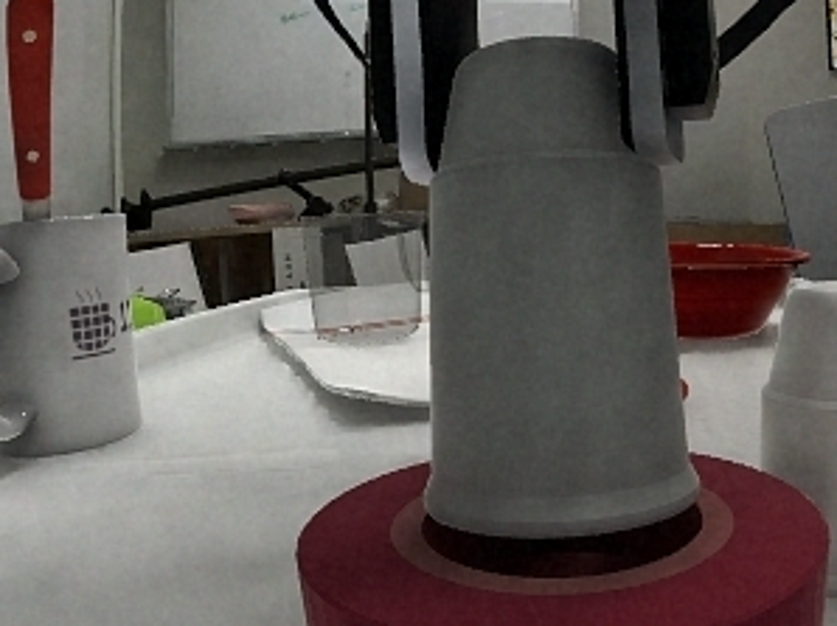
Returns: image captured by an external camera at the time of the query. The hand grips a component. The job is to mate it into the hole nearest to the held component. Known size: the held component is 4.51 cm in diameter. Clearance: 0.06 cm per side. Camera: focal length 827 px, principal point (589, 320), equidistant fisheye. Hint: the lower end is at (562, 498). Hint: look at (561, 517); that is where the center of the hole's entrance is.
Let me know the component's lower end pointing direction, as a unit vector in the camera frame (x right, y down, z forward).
[0.05, 1.00, 0.04]
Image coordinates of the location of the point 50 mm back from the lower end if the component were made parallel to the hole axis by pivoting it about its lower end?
(552, 188)
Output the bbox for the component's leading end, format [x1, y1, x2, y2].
[424, 468, 700, 539]
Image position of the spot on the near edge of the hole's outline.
(564, 578)
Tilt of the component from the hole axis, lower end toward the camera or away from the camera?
Toward
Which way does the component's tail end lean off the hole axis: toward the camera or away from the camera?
Away
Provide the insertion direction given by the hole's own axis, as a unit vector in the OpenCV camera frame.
[0.03, 0.99, 0.14]
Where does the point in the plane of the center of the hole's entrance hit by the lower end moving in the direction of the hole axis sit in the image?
(562, 517)
